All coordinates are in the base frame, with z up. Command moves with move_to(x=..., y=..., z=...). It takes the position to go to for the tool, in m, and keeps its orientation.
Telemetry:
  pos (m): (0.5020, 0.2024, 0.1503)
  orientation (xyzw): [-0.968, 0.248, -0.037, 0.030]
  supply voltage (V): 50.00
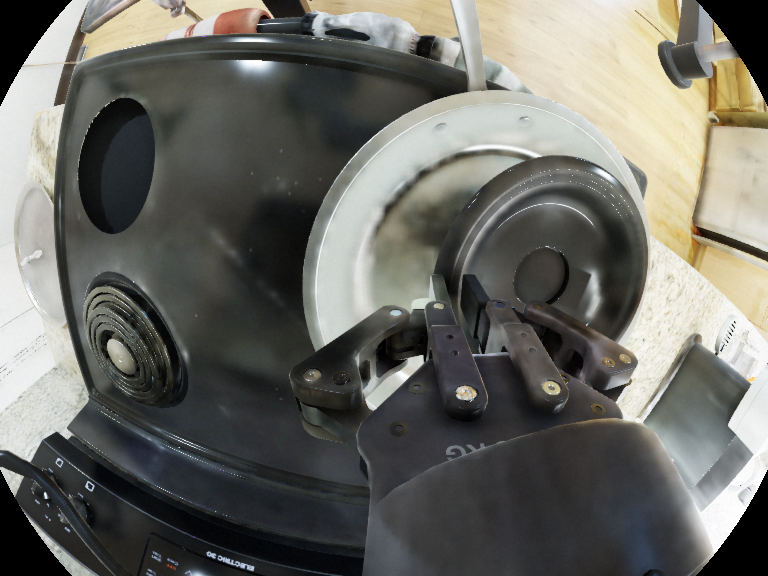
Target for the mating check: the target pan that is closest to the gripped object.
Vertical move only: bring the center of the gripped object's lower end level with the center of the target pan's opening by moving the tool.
move_to(x=0.5020, y=0.2024, z=0.1486)
